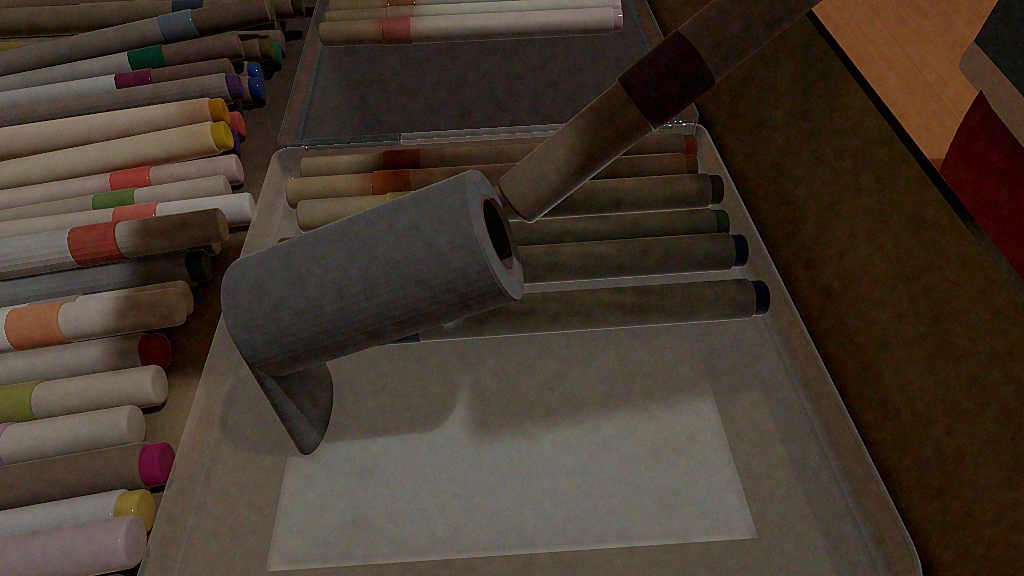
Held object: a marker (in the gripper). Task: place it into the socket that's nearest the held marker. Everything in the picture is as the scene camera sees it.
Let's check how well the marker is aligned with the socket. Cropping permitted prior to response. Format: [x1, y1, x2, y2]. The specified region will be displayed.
[400, 0, 720, 320]
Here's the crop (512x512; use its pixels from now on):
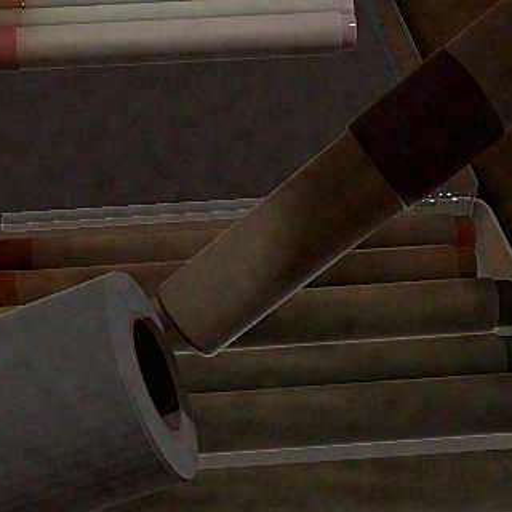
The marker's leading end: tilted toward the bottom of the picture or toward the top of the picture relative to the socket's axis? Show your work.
Leading end at (180, 325)
30 mm back along its center line: (406, 145)
If it were straight, that would be at (448, 229)
The difference has a component of 93.3 px toward the top of the picture
At about 9.87 px/mm, that's 93.3 / 9.87 = 9.5 mm
Its tail end leans asin(9.5 / 30) = 18° that way, so its leading end points toward the bottom of the picture
Answer: down
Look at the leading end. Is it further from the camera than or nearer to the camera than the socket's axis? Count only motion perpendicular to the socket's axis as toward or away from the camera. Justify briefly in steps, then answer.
Leading end at (180, 325), socket at (157, 375)
Gap along the axis ≈ 4.0 mm
Pushed straight in, it lands at (147, 337)
Its miss has a component of 3.4 px further from the camera
Scale that way ≈ 2.08 px/mm
Offset = 3.4 / 2.08 = 1.6 mm
Answer: further
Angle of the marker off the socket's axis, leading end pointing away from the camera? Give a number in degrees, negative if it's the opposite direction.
1
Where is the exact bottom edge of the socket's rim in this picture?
(177, 432)
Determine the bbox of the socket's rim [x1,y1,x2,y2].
[132, 318, 180, 431]
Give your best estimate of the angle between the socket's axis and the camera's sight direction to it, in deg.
77 degrees
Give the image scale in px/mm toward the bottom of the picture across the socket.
9.1
